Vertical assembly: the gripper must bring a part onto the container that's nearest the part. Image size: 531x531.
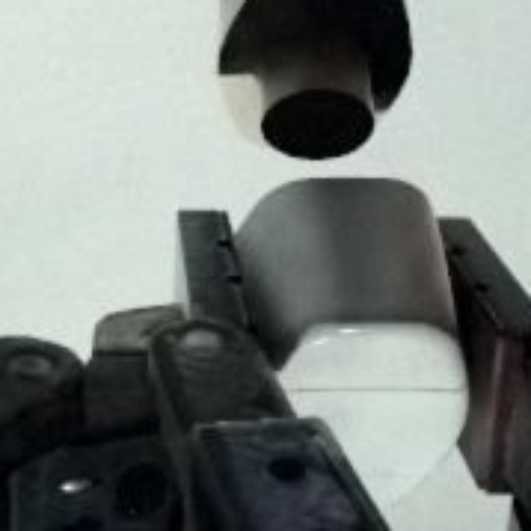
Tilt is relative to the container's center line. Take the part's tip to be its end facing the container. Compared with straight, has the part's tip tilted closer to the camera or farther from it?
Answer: Farther from the camera.
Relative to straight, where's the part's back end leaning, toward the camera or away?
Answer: It's leaning toward the camera.
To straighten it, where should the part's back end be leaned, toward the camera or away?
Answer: It should be leaned away from the camera.
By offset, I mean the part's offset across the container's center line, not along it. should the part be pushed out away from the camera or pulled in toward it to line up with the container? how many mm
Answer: pushed out away from the camera, 3 mm
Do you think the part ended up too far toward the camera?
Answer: Yes
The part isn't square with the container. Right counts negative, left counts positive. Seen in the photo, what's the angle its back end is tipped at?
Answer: -4.3°
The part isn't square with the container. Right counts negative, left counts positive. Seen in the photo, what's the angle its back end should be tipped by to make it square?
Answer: 4.3°
